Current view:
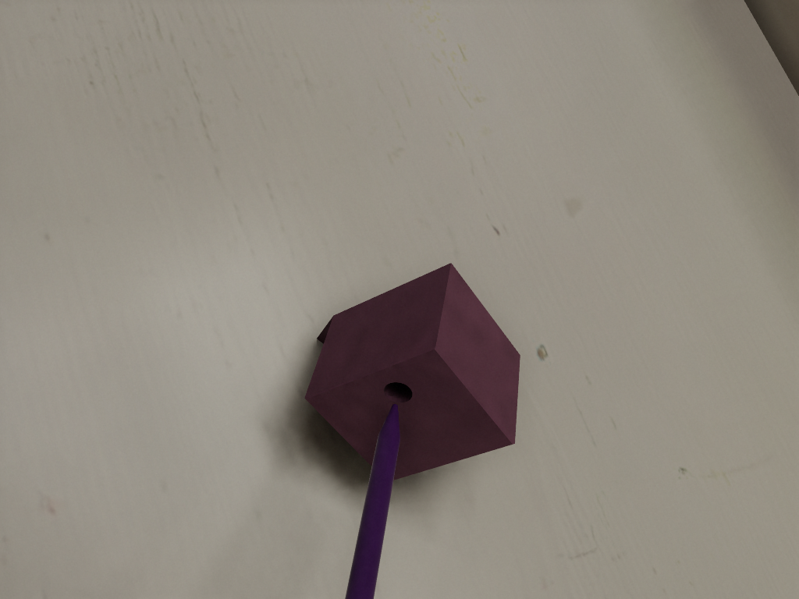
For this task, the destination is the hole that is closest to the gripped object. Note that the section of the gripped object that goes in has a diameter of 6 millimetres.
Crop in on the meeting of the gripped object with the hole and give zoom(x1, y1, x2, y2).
zoom(320, 350, 470, 500)
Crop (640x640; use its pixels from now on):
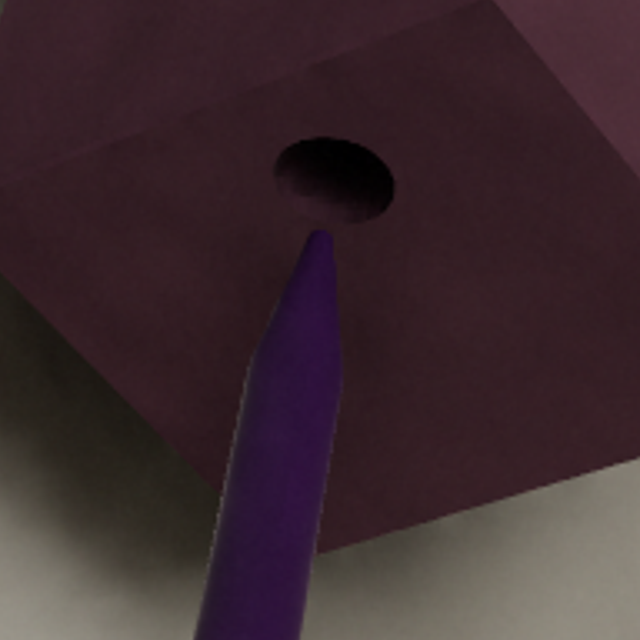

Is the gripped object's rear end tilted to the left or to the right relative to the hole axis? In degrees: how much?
2° right

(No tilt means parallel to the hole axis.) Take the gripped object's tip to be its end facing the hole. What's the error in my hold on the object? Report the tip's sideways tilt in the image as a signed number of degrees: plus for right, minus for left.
-2°

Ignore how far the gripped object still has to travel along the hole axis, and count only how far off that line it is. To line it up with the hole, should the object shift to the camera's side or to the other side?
the camera's side

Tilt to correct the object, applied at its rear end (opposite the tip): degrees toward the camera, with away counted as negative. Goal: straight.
-6°

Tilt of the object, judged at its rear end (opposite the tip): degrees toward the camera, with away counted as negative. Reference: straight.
6°
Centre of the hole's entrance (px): (333, 181)
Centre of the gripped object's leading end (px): (321, 236)
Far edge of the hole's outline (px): (324, 222)
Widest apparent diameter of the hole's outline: 124 px
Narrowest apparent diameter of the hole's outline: 84 px
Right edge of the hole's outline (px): (394, 195)
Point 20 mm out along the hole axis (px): (280, 416)
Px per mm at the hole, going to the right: 15.1
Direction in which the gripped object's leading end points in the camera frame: [0.12, -0.55, 0.83]
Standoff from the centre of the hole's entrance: 4.4 mm
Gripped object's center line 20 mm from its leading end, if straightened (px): (266, 479)
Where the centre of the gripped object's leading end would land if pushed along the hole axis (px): (332, 188)
